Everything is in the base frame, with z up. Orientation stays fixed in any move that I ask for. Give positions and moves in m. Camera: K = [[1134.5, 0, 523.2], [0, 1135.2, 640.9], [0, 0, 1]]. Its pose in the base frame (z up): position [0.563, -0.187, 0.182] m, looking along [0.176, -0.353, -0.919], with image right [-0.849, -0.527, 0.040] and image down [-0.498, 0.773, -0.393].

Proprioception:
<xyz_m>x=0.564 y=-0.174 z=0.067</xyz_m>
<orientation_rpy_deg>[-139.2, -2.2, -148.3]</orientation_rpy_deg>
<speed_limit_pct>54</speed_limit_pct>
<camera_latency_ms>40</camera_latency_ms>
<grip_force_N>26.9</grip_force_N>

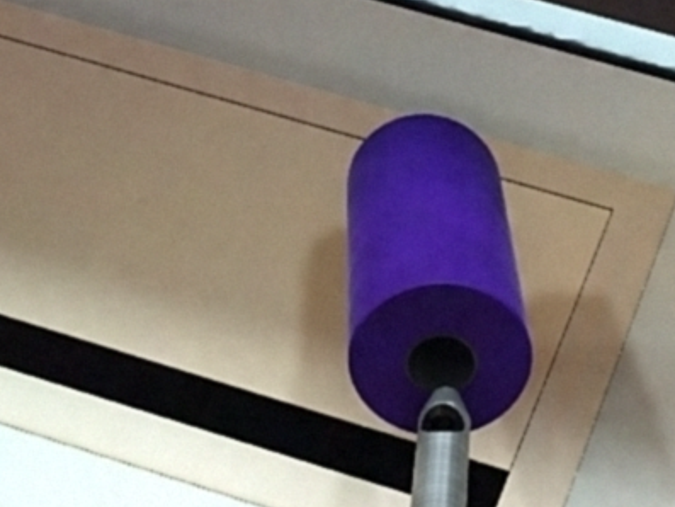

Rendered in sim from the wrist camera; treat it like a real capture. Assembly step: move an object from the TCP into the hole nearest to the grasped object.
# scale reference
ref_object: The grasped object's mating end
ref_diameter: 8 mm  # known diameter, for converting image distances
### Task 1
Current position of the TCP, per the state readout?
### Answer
x=0.564 y=-0.174 z=0.067
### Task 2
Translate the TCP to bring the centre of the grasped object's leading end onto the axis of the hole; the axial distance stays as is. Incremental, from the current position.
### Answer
x=0.001 y=0.000 z=0.002
